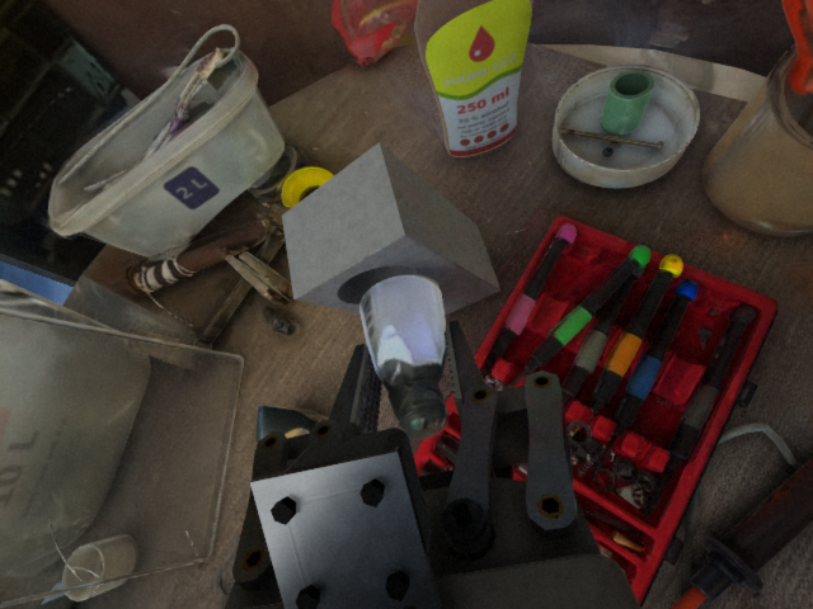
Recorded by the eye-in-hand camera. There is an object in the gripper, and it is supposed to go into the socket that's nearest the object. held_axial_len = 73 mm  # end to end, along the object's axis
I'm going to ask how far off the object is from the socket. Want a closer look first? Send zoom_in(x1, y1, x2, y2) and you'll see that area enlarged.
zoom_in(250, 210, 520, 480)
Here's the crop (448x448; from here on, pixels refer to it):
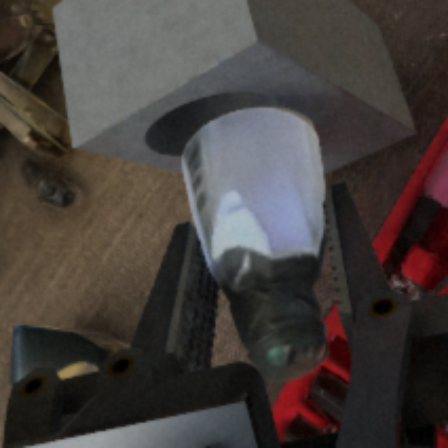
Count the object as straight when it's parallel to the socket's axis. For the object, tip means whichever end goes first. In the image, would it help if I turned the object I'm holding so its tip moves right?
No
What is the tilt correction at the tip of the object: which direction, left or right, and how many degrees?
Left, 3°
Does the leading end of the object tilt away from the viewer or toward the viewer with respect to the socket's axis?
Away
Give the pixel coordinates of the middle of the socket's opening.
(212, 126)
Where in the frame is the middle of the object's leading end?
(247, 140)
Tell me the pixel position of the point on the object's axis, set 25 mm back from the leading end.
(261, 212)
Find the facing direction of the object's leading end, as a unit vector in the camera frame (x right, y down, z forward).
[-0.18, -0.86, 0.48]
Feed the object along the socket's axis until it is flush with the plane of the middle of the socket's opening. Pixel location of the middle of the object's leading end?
(241, 118)
